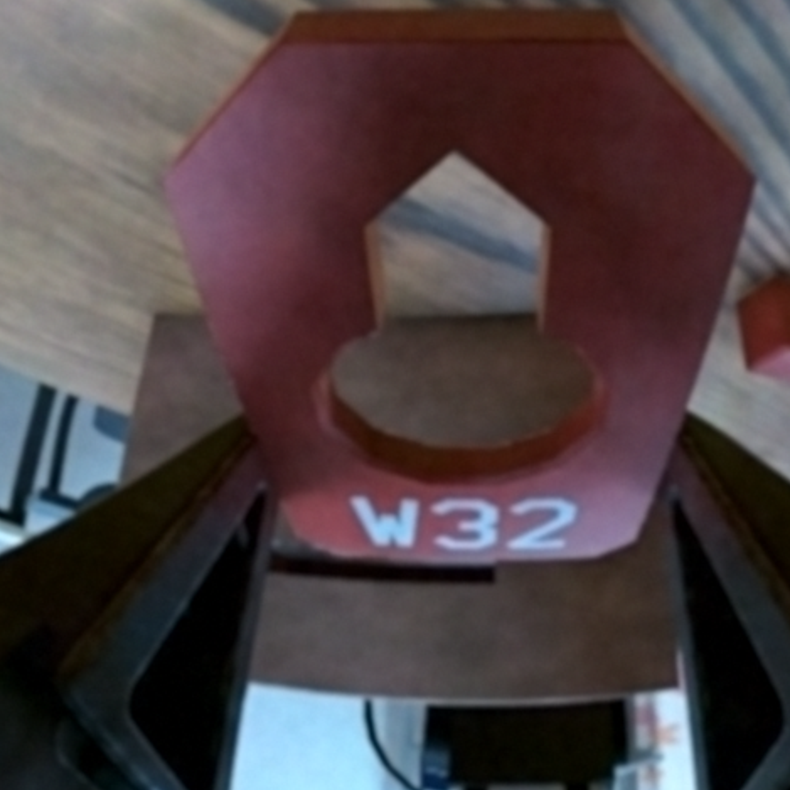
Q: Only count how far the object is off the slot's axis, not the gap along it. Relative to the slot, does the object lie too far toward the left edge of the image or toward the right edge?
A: It lies too far toward the right edge.

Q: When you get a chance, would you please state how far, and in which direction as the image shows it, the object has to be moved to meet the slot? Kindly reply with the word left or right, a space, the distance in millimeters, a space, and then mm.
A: left 25.1 mm

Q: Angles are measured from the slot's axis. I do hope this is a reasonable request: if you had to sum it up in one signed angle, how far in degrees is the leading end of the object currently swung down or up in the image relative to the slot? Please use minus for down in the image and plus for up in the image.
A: -17°

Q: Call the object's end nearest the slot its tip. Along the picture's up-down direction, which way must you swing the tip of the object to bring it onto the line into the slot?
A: Upward

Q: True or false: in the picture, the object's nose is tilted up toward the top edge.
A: False

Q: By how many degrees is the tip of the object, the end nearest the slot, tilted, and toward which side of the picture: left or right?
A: 4° to the left
